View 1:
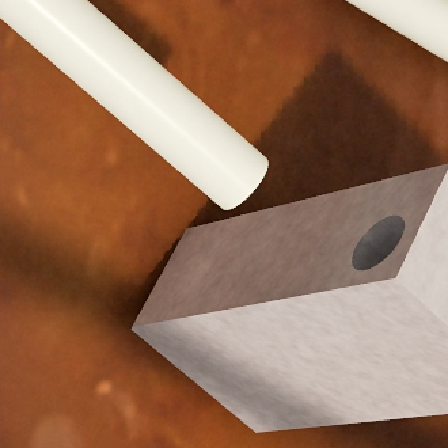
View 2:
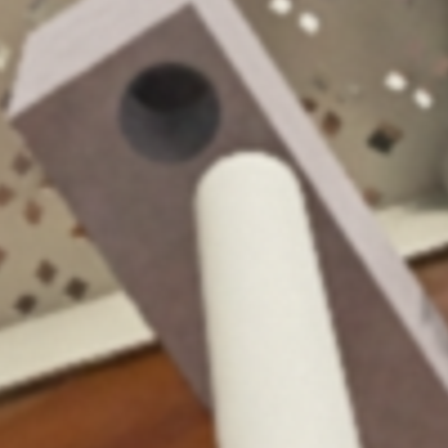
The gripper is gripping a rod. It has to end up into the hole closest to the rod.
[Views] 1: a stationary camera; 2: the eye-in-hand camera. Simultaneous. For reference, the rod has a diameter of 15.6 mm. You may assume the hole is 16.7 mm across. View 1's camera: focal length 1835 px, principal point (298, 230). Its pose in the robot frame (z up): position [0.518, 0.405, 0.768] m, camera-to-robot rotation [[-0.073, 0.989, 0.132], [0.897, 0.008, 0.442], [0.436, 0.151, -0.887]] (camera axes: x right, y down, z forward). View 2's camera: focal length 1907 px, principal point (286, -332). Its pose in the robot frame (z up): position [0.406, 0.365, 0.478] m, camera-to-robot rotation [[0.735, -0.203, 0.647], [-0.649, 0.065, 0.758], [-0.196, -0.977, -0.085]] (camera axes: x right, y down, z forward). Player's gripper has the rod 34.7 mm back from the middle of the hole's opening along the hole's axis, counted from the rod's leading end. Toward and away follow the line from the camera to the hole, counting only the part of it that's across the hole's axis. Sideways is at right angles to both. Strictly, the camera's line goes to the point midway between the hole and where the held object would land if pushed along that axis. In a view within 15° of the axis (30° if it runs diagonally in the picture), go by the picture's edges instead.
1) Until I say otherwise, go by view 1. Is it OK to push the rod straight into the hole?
No. Tilt the rod's tail end 5° closer to the camera, pivoting on its leading end. Shift the rod 11.1 mm up in the image and 2.7 mm closer to the camera. Then guide it straight in.
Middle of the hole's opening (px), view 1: (378, 242)
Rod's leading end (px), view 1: (245, 184)
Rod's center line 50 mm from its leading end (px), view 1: (86, 45)
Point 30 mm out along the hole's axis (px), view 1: (294, 165)
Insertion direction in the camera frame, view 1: [0.67, 0.61, 0.43]
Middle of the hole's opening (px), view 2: (169, 113)
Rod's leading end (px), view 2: (248, 202)
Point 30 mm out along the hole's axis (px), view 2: (171, 175)
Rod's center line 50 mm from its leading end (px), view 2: (277, 383)
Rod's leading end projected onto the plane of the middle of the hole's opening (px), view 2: (238, 128)
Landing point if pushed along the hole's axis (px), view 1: (342, 273)
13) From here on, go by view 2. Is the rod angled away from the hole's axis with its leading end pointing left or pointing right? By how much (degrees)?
Left, 1°
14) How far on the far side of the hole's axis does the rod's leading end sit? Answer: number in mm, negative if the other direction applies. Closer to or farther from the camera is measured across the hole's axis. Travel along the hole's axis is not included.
3.5
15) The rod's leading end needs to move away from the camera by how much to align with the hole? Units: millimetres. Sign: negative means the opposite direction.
-3.5
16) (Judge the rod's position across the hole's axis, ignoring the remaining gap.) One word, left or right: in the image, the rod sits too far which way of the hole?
right
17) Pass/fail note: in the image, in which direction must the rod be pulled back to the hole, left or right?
Left
